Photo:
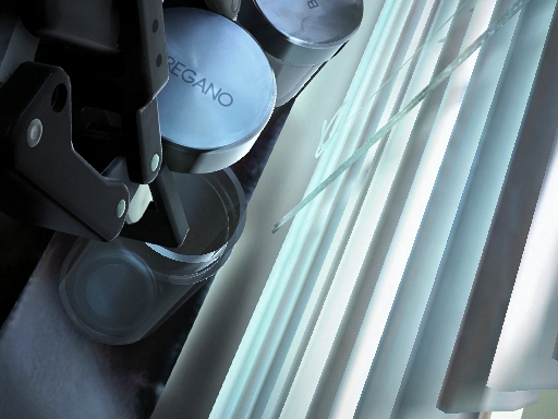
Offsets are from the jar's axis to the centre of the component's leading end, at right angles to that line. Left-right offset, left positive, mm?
12.0 mm
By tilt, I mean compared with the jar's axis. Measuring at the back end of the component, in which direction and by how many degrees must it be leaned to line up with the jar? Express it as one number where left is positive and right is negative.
-4.8°
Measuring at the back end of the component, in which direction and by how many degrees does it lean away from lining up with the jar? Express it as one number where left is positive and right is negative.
+4.8°
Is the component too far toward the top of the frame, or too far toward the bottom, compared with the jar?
Too far toward the top
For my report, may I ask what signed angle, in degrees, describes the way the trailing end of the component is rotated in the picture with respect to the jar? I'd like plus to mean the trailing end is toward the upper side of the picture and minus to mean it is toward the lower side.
+1.6°
